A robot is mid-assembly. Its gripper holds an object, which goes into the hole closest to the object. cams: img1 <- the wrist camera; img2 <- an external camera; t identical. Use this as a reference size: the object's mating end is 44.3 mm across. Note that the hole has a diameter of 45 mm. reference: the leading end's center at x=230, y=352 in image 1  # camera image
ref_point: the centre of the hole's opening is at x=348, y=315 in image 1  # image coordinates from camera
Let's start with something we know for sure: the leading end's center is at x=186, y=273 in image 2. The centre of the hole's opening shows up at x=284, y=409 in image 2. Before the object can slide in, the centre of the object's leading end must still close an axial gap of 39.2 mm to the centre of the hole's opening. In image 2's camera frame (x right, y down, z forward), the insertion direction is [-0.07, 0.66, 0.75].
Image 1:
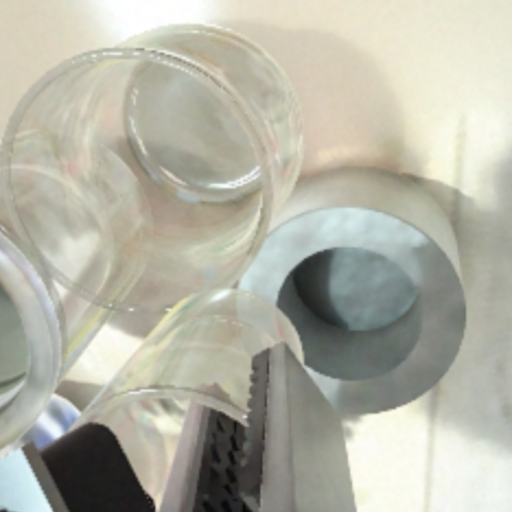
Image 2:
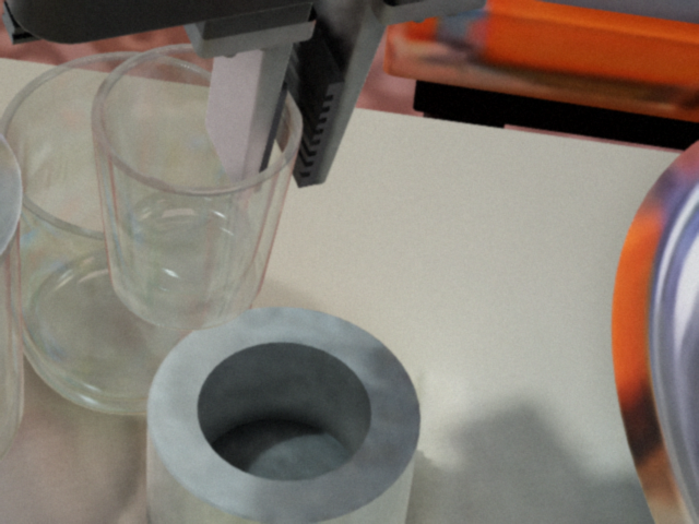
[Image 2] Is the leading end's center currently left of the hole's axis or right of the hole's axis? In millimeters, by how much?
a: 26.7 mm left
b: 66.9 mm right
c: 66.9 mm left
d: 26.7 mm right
a
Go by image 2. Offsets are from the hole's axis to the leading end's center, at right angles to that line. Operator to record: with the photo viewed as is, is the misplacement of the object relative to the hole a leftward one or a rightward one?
Leftward
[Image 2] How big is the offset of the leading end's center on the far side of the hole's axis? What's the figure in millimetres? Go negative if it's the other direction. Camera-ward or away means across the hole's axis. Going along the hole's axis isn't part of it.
10.6
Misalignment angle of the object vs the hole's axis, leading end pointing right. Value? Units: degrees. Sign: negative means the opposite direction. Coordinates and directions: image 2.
-1.7
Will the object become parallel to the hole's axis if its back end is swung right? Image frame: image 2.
no
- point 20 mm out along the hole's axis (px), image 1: x=343, y=347
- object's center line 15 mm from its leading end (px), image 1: x=218, y=384
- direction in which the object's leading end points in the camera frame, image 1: [0.07, -0.30, 0.95]
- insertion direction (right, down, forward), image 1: [0.10, -0.29, 0.95]
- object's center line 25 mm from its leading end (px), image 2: x=191, y=206
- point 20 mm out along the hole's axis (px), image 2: x=288, y=361
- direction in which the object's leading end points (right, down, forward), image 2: [-0.10, 0.65, 0.75]
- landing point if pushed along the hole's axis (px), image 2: x=183, y=372
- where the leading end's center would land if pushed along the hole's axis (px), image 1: x=258, y=289
